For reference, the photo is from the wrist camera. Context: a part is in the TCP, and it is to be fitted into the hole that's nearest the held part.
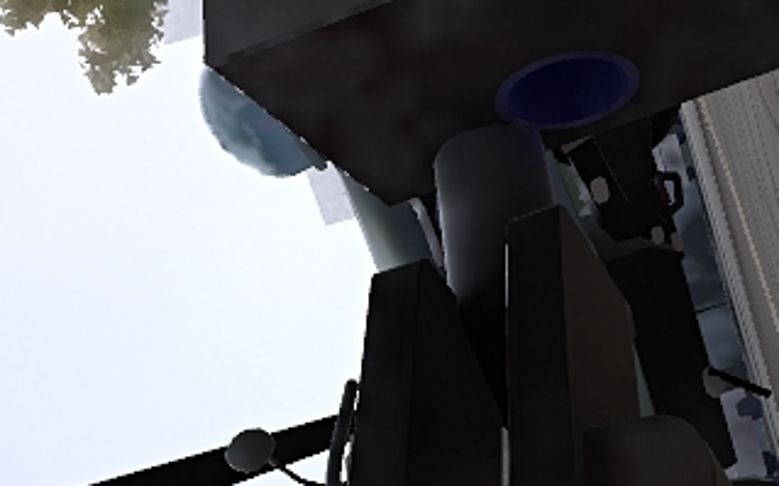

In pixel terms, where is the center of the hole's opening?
[567, 92]

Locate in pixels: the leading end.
[488, 142]

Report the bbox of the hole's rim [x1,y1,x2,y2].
[506, 57, 627, 124]

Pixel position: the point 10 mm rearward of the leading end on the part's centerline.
[499, 211]

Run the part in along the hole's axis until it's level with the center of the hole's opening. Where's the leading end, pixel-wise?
[484, 120]

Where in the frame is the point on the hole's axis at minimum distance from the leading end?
[572, 113]

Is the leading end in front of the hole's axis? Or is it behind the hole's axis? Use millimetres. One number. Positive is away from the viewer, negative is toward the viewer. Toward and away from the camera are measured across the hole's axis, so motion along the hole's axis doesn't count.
3

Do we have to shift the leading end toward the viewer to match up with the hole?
yes

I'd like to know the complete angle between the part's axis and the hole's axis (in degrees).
1
